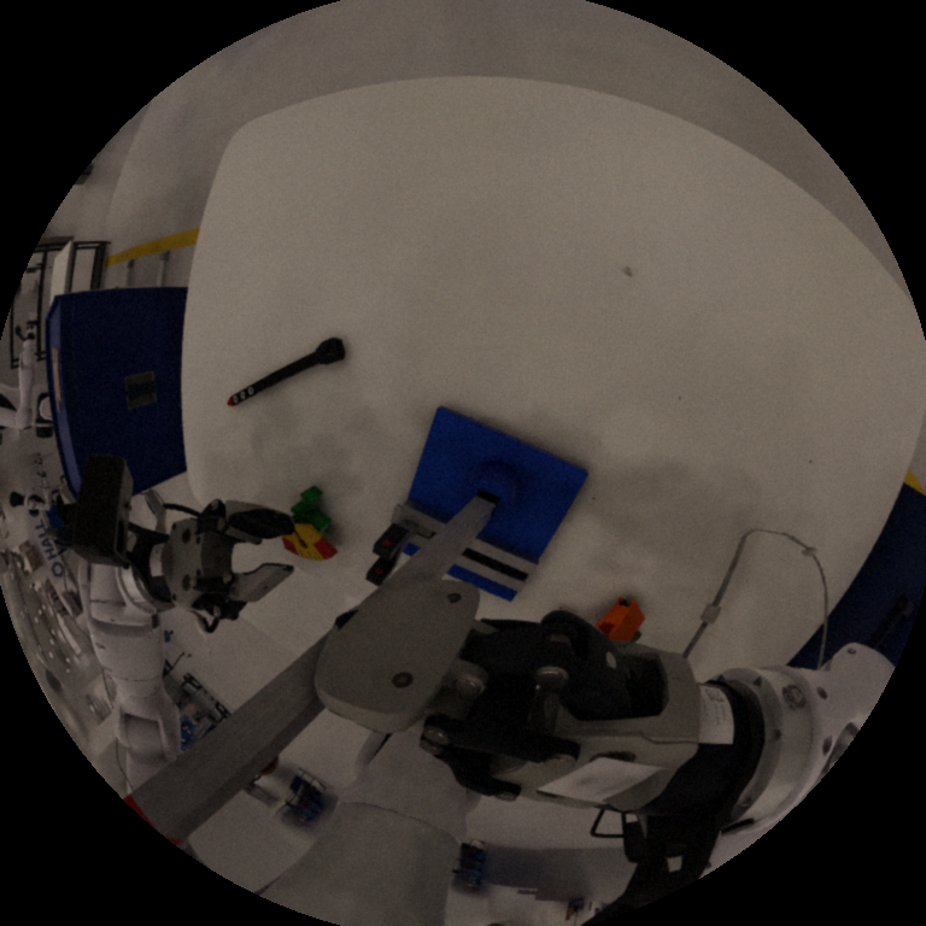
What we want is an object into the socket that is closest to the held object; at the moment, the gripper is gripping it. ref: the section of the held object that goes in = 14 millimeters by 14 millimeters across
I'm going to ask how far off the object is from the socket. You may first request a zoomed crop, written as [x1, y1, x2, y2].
[420, 450, 550, 580]
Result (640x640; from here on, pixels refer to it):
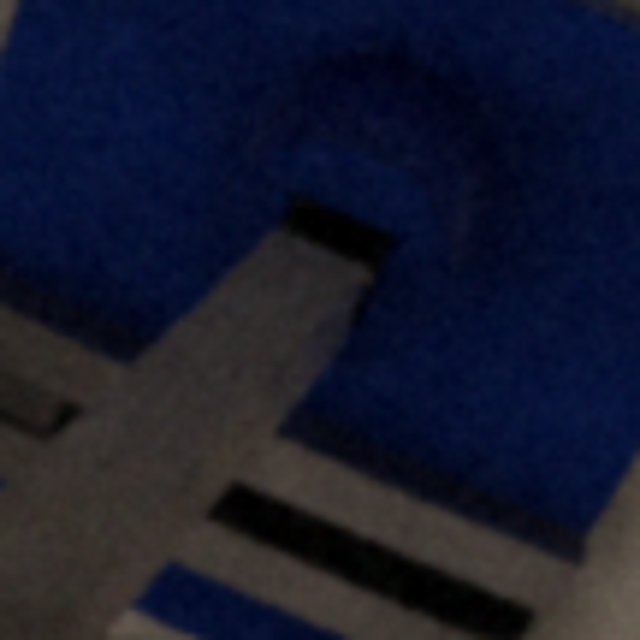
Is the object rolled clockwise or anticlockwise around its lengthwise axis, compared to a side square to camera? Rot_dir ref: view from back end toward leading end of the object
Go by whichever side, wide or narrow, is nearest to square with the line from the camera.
anticlockwise
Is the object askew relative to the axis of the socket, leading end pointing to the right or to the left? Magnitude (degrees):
right, 9°
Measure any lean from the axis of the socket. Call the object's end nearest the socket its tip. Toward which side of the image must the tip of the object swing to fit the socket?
Left
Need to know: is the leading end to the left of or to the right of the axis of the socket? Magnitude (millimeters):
left, 0.5 mm
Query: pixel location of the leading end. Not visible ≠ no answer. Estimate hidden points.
[309, 289]
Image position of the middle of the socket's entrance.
[325, 260]
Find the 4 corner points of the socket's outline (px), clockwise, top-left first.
[296, 195], [394, 239], [353, 324], [258, 281]
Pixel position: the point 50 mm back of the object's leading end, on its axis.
[154, 456]
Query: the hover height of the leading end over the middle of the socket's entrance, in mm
9.7 mm
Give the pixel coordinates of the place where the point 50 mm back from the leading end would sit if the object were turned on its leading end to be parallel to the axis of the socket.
[218, 488]
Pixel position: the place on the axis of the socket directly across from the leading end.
[311, 291]
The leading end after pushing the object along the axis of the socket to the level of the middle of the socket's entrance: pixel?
[322, 258]
